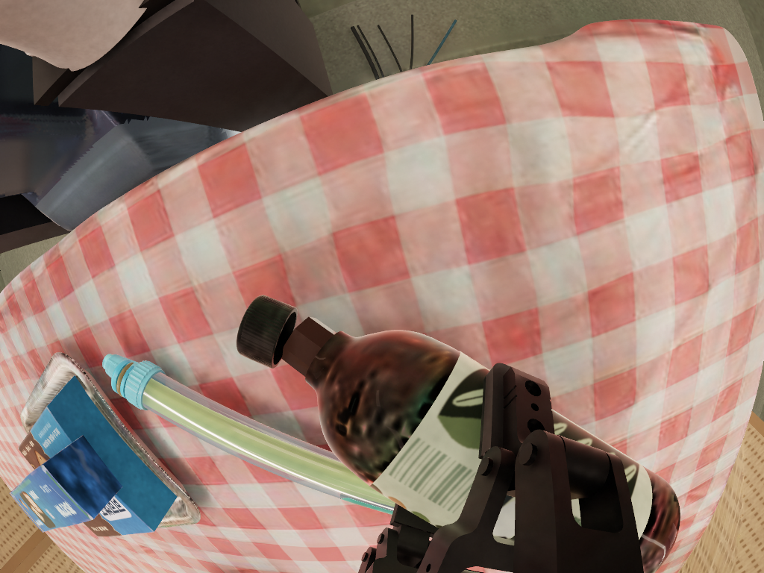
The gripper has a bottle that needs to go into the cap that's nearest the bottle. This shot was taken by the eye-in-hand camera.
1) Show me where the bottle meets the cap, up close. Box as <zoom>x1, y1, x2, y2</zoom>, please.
<zoom>250, 260, 480, 490</zoom>
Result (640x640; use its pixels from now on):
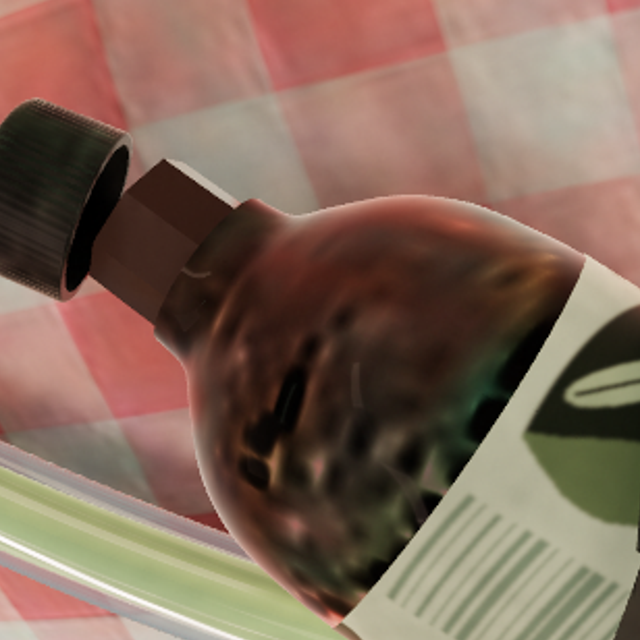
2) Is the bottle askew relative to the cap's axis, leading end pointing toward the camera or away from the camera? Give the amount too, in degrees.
away, 10°
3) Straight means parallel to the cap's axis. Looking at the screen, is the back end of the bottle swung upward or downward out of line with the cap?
downward
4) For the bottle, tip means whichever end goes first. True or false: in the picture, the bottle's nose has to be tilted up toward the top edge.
False
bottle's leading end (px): (136, 218)
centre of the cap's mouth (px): (97, 218)
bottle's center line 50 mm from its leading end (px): (405, 406)
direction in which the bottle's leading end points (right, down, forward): [-0.82, -0.52, 0.22]
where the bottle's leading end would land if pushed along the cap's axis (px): (103, 204)
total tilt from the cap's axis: 18°
